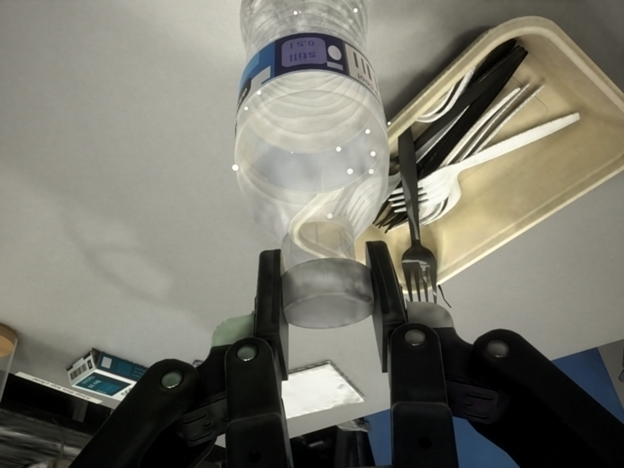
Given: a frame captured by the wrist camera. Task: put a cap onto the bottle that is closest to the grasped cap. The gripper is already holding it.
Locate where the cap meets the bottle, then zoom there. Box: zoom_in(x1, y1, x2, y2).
zoom_in(260, 220, 410, 370)
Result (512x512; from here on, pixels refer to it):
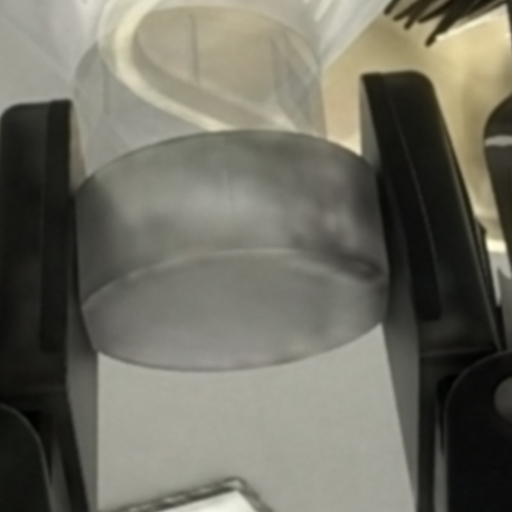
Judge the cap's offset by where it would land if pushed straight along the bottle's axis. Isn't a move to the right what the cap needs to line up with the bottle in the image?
No
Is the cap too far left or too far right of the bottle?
right
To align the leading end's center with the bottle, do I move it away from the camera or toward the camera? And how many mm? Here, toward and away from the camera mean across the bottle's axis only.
away, 0.3 mm
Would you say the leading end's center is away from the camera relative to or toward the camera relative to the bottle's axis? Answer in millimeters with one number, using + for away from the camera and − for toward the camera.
-0.3
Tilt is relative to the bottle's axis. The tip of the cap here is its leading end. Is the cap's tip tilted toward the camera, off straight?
Yes.
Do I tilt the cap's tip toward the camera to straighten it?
No.
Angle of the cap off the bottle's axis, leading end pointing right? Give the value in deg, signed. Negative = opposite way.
-1
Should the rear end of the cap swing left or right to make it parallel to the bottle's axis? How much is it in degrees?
left, 1°
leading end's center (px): [224, 199]
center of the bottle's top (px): [201, 160]
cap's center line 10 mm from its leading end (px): [234, 298]
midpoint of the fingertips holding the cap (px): [220, 157]
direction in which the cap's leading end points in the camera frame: [-0.07, -0.86, 0.51]
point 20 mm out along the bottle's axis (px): [212, 341]
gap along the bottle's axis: 4.9 mm
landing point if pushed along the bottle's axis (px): [221, 157]
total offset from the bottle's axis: 1.9 mm
